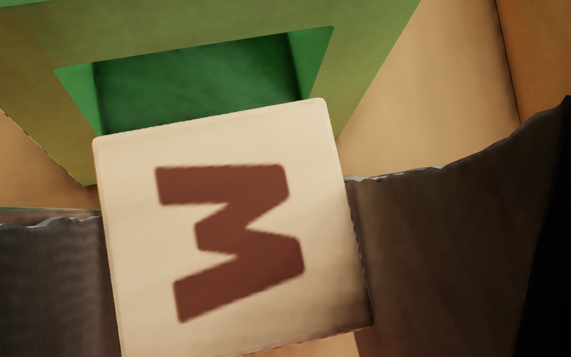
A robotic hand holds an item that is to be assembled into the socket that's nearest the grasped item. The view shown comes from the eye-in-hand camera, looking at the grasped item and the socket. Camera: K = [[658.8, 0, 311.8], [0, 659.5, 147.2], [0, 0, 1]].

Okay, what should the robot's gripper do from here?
Roll the item 3° clockwise, as seen from its back end. Then slide it straight in.

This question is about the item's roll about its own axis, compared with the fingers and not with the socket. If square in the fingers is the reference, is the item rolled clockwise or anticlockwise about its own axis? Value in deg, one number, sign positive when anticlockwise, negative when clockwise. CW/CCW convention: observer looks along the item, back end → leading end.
0

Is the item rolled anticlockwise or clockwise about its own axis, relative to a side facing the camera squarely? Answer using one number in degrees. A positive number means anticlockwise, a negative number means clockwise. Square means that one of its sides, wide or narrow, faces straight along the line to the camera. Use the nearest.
+1
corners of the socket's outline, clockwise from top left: (50, 68), (335, 24), (304, 110), (104, 145)
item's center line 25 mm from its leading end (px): (248, 314)
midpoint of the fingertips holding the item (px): (231, 185)
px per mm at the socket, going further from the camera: 2.2
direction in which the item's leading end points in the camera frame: [-0.21, -0.95, 0.23]
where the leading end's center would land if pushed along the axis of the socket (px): (206, 92)
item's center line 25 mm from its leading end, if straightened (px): (249, 314)
